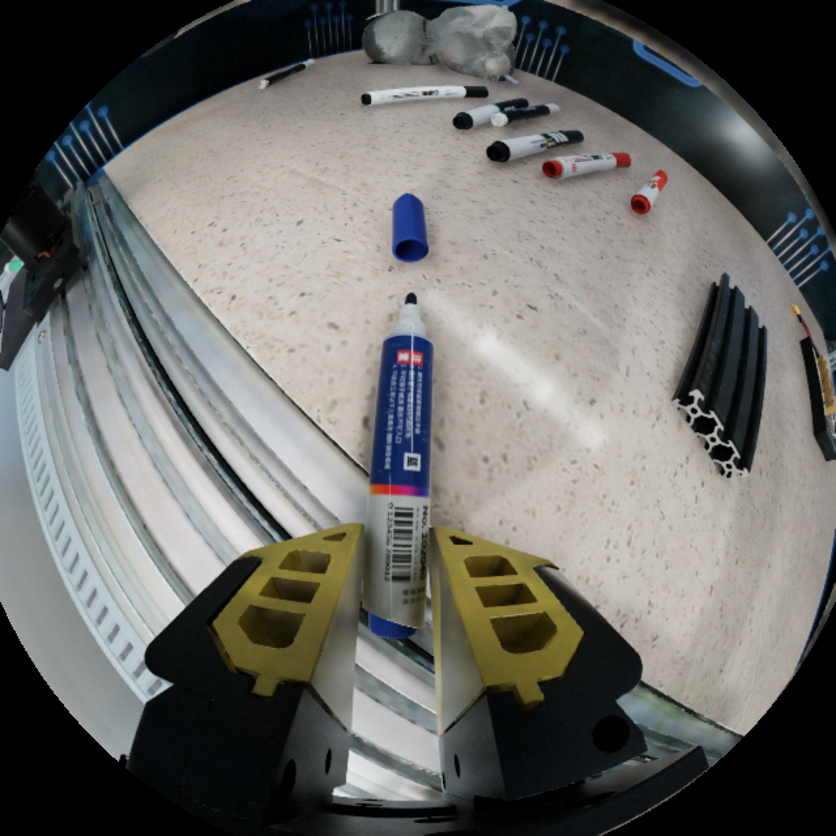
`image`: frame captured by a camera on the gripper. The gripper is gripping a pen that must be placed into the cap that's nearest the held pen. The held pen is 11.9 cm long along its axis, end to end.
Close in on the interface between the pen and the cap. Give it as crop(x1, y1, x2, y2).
crop(330, 200, 500, 370)
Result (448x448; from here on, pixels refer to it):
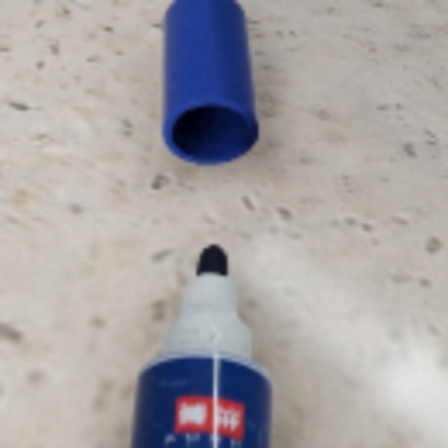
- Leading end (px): (214, 246)
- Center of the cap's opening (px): (210, 133)
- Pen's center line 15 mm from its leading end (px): (208, 330)
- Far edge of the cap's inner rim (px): (212, 159)
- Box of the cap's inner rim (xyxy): [171, 105, 249, 159]
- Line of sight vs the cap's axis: 43.5°
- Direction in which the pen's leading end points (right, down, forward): [0.04, -0.96, 0.28]
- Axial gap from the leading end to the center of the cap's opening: 22.7 mm
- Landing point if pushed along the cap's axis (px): (208, 142)

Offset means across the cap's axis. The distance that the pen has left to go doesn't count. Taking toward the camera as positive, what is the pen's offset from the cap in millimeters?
-2.0 mm

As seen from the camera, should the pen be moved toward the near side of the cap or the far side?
near

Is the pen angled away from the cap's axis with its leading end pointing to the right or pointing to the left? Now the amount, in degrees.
5.5° right
